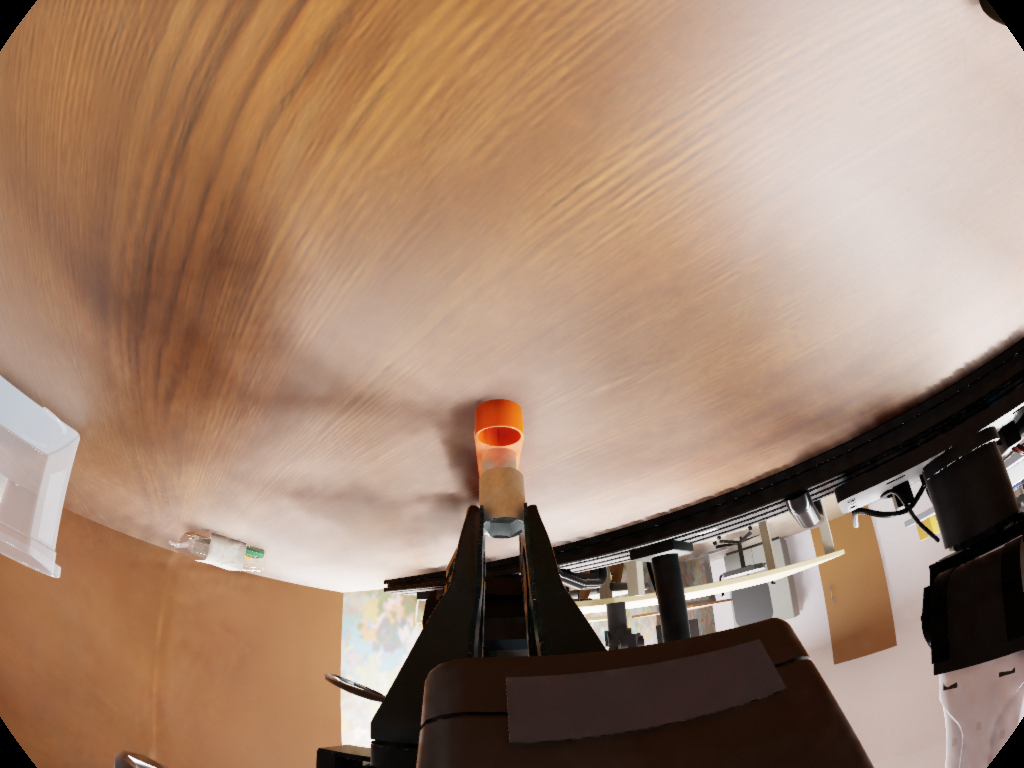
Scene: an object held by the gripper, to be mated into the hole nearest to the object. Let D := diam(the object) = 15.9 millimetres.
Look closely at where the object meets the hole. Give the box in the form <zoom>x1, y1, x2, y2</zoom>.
<zoom>420, 420, 570, 570</zoom>
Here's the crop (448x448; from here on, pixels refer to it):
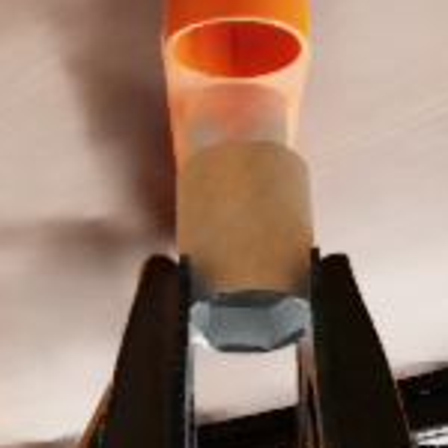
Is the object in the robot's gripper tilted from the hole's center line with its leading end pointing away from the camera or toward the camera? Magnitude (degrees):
14.3 deg away
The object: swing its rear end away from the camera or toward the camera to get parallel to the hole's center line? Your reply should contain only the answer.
Away
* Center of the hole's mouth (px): [236, 50]
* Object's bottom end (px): [243, 175]
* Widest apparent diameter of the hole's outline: 127 px
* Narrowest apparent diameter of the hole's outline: 57 px
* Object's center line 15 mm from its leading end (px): [248, 281]
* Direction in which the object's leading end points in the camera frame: [-0.05, -0.66, 0.75]
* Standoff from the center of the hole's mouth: 16.7 mm
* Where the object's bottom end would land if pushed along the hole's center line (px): [240, 51]
